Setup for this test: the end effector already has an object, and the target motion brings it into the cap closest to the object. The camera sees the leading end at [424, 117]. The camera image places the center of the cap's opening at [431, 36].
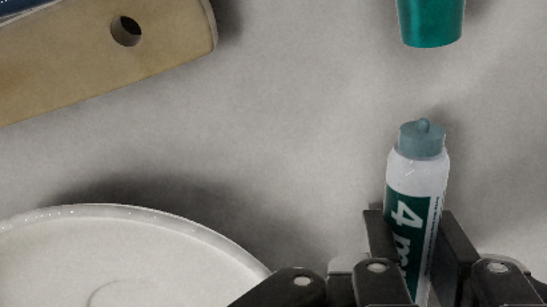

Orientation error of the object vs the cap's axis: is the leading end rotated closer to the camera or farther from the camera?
Farther
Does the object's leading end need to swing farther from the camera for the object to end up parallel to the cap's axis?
No
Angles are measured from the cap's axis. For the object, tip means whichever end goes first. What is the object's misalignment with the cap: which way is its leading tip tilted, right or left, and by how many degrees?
Right, 8 degrees
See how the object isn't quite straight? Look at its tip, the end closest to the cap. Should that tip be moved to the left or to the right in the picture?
Left
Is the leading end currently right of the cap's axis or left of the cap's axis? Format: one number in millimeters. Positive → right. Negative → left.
-2.4
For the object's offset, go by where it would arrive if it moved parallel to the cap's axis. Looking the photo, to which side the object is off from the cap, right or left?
Left
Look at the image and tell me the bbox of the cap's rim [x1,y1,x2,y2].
[404, 26, 459, 47]
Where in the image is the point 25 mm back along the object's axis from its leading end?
[414, 195]
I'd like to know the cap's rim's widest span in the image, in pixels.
55
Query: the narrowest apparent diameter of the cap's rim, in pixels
20
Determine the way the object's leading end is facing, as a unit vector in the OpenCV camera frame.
[0.01, -0.85, -0.53]
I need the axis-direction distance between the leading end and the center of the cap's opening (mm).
22.6
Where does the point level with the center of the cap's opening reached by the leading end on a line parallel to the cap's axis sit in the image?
[421, 37]
